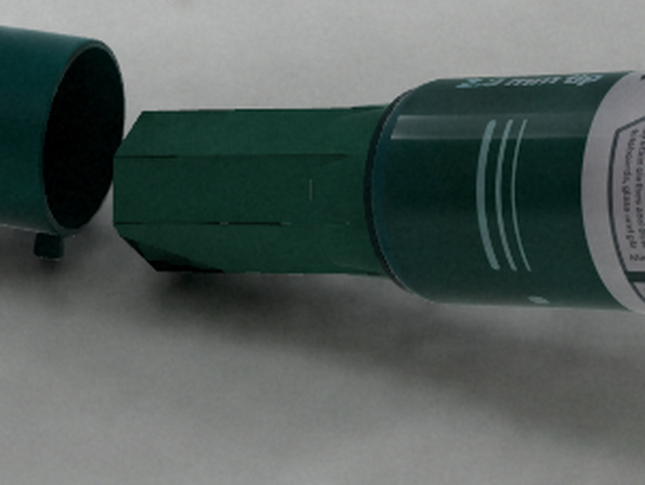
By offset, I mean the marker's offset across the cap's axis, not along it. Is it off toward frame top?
No

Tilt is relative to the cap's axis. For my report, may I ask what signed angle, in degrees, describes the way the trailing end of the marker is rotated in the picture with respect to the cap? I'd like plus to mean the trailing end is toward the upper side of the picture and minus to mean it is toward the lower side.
+8°

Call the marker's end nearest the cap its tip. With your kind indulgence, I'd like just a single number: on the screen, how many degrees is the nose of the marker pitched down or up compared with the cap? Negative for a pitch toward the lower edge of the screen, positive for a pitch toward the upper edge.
-8°

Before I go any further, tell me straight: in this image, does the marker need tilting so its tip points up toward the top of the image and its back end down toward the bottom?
Yes

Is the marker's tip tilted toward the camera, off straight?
No.

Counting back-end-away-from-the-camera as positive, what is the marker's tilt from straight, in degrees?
-14 degrees

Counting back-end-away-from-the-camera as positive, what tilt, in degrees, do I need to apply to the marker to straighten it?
14 degrees
